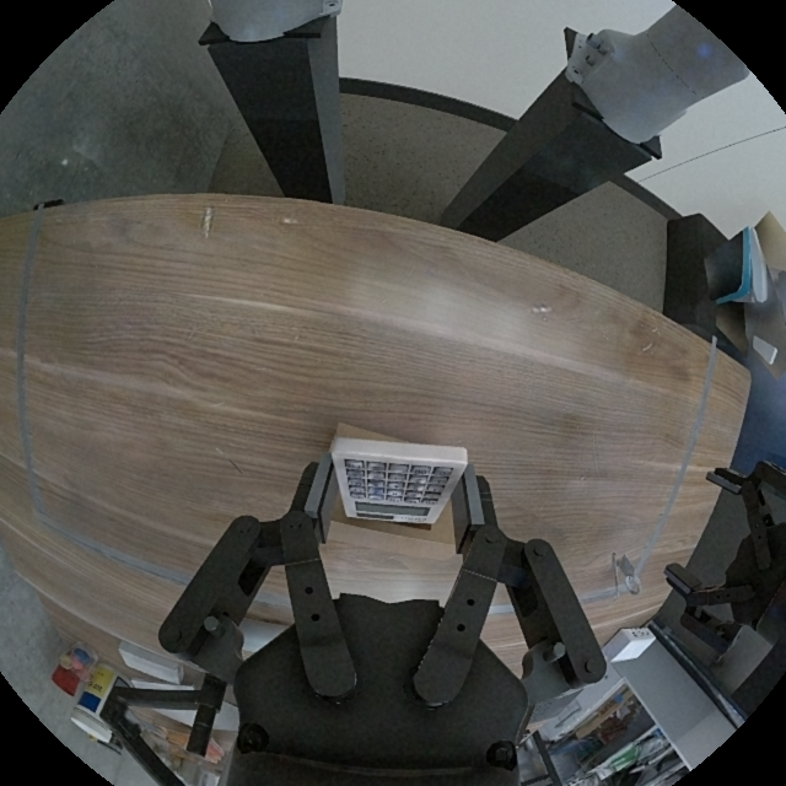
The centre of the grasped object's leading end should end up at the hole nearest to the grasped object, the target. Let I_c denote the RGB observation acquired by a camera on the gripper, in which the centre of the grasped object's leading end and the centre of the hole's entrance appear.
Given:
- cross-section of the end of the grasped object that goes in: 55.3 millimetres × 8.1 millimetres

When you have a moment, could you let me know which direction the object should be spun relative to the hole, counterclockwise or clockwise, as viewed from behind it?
Clockwise

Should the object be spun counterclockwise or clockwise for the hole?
Clockwise

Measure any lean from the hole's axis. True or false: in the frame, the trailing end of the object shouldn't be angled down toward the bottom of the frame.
True

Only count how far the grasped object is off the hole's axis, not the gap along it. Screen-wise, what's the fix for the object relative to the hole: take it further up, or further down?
Take it further up on the screen.

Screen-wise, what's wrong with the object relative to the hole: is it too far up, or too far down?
It's too far down on the screen.

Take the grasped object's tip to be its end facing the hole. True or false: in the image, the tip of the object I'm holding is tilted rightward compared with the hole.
True

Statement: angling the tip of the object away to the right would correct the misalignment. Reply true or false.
false

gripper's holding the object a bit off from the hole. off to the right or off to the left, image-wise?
to the left

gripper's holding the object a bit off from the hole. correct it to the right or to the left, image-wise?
to the right

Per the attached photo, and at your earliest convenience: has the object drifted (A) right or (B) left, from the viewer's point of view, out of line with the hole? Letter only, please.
B
